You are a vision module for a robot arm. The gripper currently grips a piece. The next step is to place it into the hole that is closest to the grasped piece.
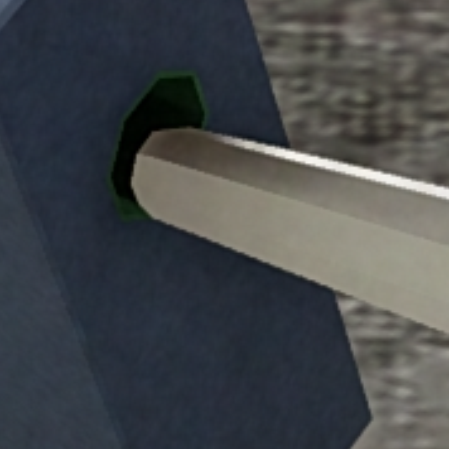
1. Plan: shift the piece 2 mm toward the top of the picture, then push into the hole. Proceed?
Not yet. Swing the piece's rear end 4° toward the bottom of the picture, pivoting on its leading end. Then make that move, and slide it straight in.

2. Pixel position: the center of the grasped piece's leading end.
(154, 166)

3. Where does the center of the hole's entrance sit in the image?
(158, 145)

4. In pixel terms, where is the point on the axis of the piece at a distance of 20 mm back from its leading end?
(377, 236)

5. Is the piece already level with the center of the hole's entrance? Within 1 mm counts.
Yes

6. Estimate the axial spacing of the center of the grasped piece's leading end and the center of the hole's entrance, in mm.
1 mm

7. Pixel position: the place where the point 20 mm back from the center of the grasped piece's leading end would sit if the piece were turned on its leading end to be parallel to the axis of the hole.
(372, 253)

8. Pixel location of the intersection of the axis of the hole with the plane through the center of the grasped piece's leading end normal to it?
(166, 148)

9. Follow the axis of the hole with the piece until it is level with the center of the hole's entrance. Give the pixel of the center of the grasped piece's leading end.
(145, 163)

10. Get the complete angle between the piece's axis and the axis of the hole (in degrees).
4°
